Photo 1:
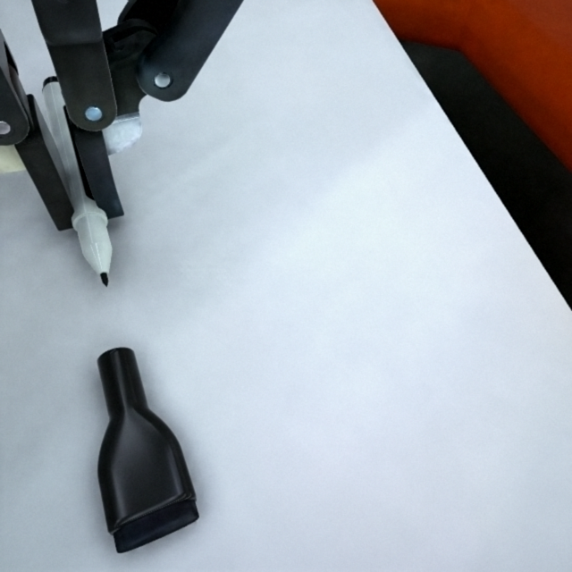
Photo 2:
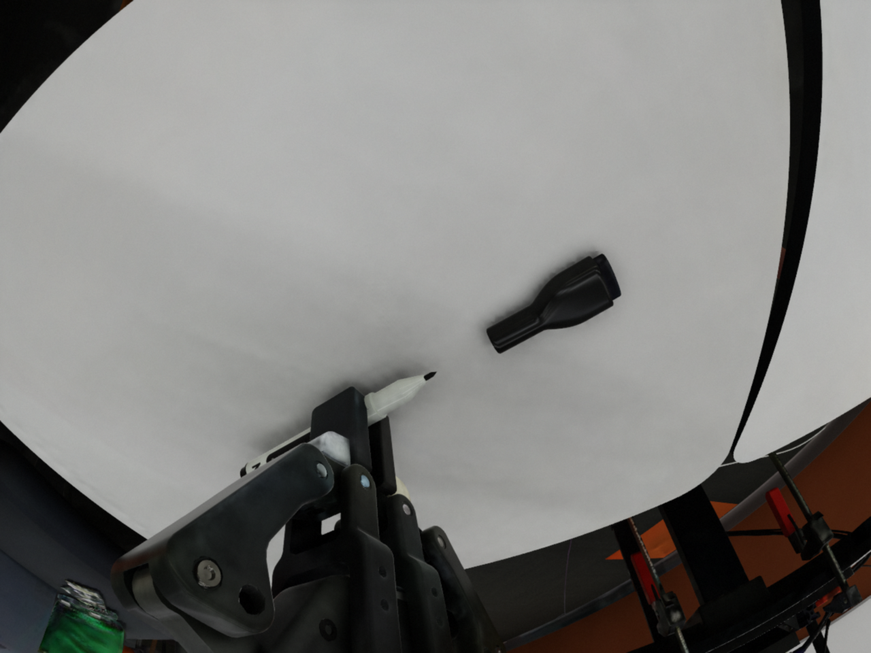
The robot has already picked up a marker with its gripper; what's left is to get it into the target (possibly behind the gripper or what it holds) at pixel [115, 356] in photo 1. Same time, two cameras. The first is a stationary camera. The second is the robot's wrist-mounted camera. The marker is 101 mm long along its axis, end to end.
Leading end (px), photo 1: (106, 287)
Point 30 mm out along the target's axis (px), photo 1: (96, 274)
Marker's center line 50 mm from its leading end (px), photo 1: (77, 172)
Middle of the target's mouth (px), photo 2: (492, 341)
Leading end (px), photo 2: (437, 371)
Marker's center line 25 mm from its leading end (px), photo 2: (380, 403)
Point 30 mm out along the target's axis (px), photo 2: (421, 379)
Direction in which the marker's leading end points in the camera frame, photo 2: [0.84, -0.51, -0.21]
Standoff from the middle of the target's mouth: 22 mm
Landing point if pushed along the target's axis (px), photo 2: (491, 342)
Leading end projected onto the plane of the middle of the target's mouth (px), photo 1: (122, 349)
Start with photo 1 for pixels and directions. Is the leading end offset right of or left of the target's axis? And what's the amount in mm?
Right, 2 mm
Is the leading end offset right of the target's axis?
Yes
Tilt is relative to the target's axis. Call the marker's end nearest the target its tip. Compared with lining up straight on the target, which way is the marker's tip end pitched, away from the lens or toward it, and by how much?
Away from the lens, 3°
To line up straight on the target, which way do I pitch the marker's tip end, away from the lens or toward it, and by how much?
Toward the lens, 3°
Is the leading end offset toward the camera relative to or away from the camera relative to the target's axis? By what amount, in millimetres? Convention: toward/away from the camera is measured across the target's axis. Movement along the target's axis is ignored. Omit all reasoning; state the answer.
Toward, 3 mm
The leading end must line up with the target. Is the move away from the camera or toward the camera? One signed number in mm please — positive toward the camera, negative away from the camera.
-3
